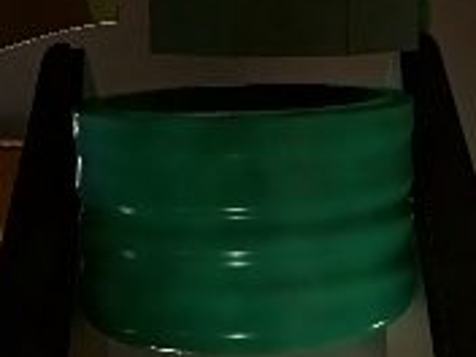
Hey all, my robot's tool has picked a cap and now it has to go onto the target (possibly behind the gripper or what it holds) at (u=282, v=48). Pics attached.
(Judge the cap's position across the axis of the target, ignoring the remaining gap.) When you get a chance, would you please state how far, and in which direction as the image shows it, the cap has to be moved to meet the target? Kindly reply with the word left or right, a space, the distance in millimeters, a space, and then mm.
right 3 mm
